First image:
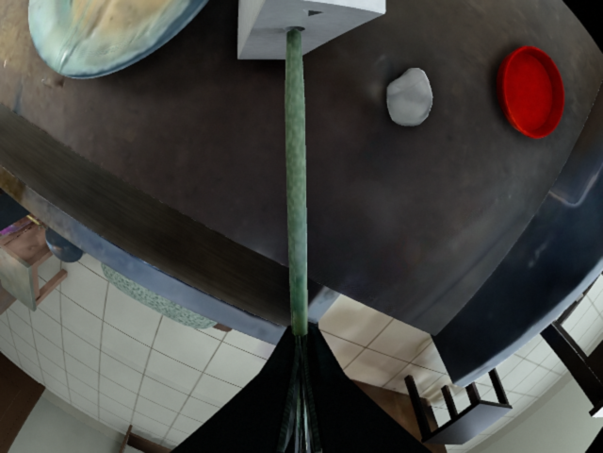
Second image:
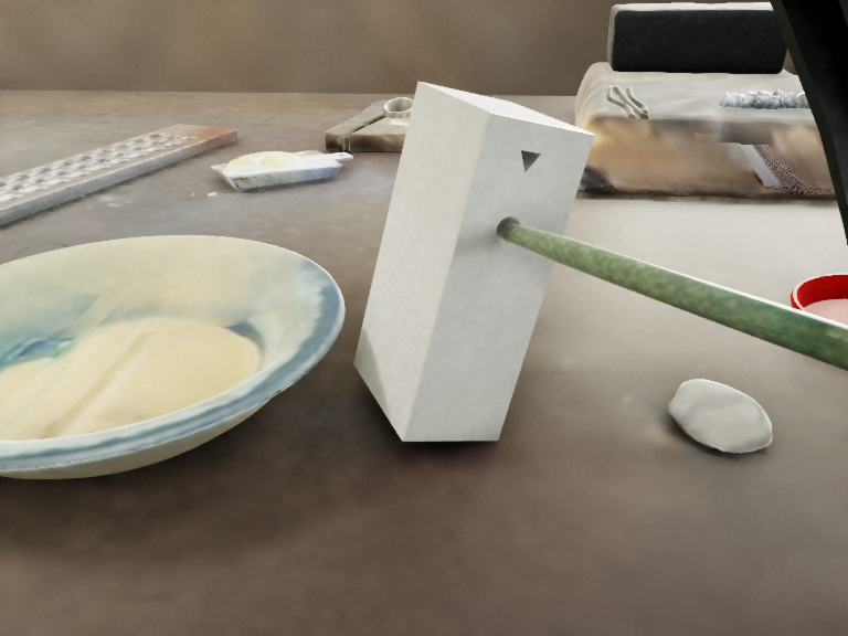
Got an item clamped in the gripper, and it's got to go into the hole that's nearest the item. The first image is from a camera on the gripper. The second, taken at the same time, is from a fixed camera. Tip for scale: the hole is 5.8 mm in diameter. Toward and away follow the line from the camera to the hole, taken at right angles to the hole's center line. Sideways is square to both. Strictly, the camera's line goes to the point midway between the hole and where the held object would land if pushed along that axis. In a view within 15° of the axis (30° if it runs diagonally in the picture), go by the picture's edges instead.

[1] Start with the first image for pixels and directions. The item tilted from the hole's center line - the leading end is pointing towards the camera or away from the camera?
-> away

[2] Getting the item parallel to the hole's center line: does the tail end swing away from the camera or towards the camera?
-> away

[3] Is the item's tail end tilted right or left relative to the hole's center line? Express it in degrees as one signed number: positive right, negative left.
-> 1

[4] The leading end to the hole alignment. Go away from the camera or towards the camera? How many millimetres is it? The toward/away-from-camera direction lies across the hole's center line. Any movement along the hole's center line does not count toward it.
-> 0 mm

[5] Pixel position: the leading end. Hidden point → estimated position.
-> [293, 30]

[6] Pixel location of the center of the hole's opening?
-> [294, 28]

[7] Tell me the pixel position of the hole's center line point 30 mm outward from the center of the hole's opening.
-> [294, 132]

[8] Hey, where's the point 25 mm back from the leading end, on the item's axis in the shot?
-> [295, 115]

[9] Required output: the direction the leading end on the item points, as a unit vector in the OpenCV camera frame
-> [-0.02, -0.97, -0.25]

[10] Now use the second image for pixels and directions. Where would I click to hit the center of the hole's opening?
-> [508, 229]

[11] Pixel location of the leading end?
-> [508, 231]

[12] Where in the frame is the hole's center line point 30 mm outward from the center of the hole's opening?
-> [585, 282]

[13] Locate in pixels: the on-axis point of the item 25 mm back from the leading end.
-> [573, 254]

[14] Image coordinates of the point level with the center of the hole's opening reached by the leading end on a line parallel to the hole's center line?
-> [507, 231]

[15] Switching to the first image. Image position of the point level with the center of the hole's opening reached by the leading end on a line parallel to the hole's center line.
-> [293, 29]
